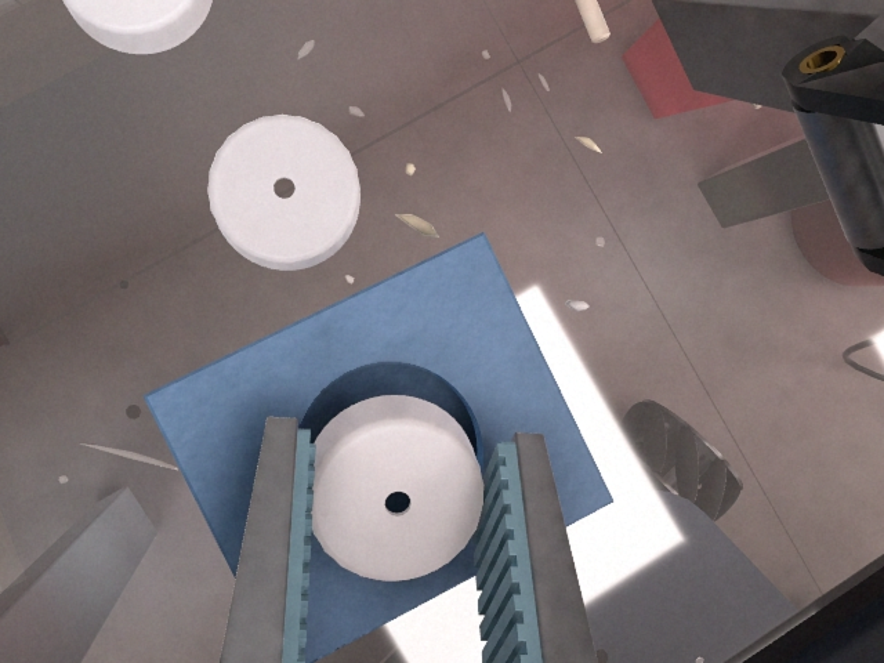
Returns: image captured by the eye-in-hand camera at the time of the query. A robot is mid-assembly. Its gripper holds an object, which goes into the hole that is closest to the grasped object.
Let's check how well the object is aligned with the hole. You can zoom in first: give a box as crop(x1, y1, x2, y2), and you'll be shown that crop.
crop(330, 283, 710, 663)
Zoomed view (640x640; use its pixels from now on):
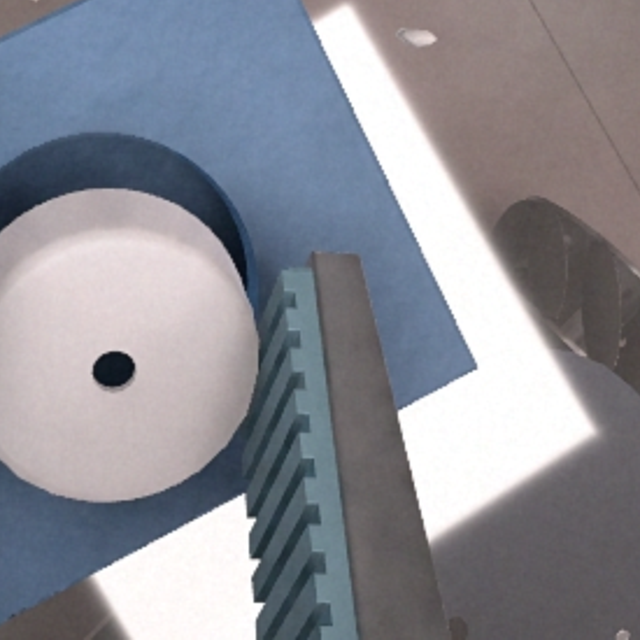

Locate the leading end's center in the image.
x=104, y=326

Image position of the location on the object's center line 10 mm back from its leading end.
x=112, y=365

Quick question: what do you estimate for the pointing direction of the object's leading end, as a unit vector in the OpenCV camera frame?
[-0.14, -0.23, 0.96]

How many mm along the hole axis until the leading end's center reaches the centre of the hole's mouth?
Unclear when looking along the axis: roughly 0 to 15 mm. A side view would settle it.

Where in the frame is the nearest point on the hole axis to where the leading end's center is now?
x=104, y=298

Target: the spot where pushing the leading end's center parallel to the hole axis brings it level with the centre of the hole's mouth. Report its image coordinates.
x=100, y=319

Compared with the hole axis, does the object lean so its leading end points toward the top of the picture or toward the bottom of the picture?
up

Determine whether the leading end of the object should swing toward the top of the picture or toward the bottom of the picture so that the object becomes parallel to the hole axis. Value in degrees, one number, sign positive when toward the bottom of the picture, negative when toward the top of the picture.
14

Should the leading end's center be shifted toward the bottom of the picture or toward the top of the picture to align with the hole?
up
